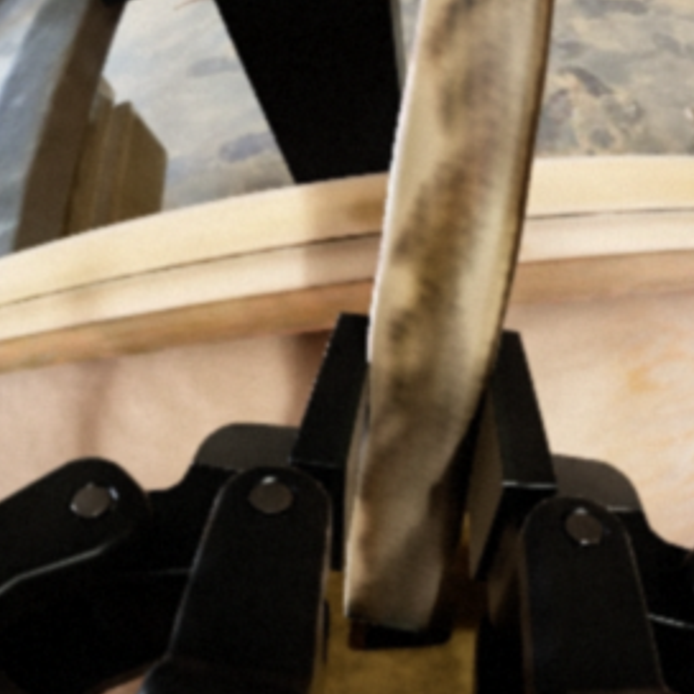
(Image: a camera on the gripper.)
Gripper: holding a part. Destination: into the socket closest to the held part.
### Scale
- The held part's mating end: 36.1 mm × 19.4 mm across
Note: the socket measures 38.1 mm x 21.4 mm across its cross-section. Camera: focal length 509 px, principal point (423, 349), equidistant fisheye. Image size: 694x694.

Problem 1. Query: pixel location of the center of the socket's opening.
(402, 585)
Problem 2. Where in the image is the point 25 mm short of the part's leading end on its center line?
(417, 477)
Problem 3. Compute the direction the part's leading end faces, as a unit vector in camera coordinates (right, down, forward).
[-0.14, 0.94, 0.30]
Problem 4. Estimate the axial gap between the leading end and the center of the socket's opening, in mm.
3.2
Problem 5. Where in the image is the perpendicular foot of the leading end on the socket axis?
(400, 575)
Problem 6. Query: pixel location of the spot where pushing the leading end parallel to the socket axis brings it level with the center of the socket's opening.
(403, 580)
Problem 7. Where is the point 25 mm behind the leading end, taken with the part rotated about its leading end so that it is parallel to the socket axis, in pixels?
(383, 474)
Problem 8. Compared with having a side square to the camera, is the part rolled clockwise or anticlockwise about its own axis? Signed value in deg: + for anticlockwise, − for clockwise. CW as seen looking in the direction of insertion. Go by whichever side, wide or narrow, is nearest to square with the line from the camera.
-1.8
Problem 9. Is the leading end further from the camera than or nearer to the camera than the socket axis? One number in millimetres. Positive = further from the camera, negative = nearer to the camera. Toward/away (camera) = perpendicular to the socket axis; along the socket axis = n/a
1.7
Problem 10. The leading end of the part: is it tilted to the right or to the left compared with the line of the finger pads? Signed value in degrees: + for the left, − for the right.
0.5
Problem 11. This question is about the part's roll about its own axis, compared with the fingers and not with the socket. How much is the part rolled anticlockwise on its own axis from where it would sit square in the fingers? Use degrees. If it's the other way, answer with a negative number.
-6.9
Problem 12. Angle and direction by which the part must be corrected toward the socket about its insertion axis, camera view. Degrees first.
6.0° counterclockwise
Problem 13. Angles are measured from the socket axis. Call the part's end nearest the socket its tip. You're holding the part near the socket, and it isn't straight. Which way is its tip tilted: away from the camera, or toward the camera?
away
